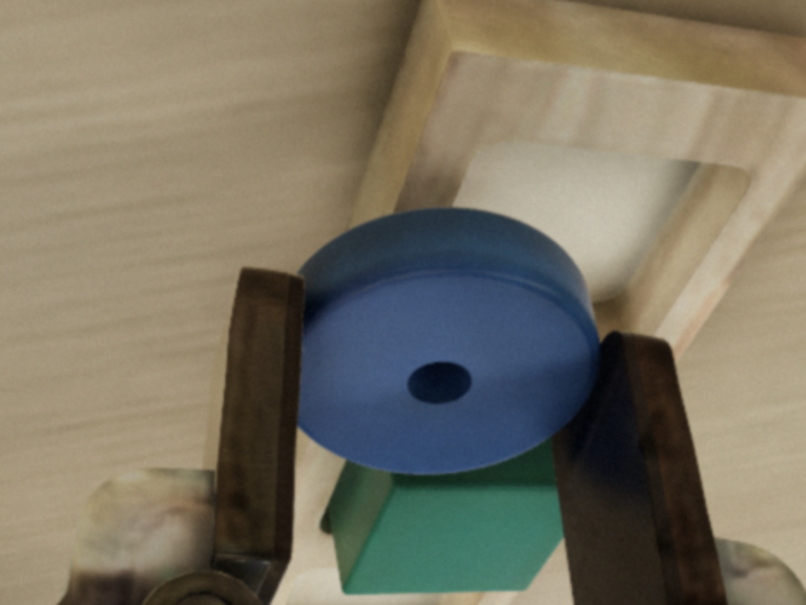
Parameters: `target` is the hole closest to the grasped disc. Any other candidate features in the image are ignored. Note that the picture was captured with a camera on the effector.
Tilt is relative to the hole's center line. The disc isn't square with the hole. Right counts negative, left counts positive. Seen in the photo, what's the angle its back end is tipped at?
6°

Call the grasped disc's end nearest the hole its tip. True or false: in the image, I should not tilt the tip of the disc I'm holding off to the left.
False

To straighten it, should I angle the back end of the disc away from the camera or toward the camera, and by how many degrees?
Away from the camera, 5 degrees

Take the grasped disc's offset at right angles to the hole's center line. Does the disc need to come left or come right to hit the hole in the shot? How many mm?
Right, 18.7 mm

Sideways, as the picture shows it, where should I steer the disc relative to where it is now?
Further right

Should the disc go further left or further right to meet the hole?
right

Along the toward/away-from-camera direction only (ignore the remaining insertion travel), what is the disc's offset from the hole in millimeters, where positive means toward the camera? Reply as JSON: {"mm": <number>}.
{"mm": 14.3}
